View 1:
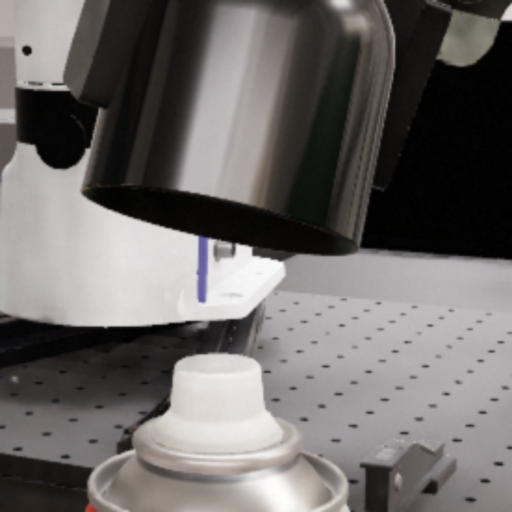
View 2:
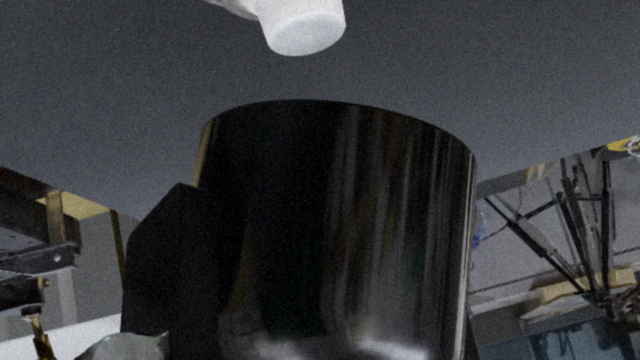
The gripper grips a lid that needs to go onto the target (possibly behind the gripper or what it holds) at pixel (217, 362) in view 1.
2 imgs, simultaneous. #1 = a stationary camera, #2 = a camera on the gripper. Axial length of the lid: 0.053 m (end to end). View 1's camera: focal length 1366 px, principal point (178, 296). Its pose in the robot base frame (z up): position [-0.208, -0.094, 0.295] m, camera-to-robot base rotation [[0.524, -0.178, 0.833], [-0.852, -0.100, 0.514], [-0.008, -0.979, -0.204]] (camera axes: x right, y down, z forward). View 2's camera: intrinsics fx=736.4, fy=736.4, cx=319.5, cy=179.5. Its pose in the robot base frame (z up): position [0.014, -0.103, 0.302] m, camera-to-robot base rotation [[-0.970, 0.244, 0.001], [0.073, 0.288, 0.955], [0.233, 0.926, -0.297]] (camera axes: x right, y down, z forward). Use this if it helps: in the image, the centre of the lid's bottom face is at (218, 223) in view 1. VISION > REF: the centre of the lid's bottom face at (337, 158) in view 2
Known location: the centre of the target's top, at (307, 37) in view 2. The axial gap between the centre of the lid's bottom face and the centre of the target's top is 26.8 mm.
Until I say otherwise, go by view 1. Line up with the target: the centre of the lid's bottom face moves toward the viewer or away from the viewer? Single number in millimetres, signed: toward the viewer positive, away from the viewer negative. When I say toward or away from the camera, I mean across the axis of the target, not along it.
0.2

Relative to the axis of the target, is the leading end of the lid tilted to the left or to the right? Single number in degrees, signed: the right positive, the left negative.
-12

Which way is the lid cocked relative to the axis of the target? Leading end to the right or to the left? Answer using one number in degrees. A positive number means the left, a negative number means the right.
12

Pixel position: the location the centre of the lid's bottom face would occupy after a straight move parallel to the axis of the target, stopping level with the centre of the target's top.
(219, 362)

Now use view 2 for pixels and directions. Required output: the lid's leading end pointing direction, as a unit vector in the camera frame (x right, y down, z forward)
[0.12, -0.94, 0.32]

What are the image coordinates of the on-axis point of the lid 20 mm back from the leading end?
(325, 259)

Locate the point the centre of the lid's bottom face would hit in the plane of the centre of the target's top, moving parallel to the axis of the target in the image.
(306, 37)

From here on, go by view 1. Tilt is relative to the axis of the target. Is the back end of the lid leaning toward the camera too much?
No

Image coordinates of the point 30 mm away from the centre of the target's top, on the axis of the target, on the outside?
(216, 206)

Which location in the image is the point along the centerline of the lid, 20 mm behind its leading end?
(241, 119)

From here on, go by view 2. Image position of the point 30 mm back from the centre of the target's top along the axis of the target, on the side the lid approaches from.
(343, 173)

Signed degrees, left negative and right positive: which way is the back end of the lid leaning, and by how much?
-20°
